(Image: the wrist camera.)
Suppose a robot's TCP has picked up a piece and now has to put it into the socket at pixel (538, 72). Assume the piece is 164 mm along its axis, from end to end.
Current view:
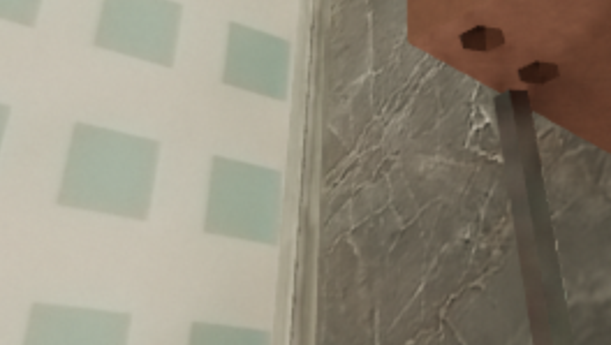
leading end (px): (511, 98)
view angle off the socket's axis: 60°
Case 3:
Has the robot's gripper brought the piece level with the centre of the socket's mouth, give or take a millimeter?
no
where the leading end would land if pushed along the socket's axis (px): (508, 69)
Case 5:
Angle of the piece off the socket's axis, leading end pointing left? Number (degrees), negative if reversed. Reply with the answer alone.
+4
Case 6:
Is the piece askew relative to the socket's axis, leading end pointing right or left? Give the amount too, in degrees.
4° left
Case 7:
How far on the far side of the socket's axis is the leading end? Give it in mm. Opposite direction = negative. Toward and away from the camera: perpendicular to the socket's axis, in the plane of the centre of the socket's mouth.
-1.9
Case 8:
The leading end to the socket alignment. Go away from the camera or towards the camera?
away
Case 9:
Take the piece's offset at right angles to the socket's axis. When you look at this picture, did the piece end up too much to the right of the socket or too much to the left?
left
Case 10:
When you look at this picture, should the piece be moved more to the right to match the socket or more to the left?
right
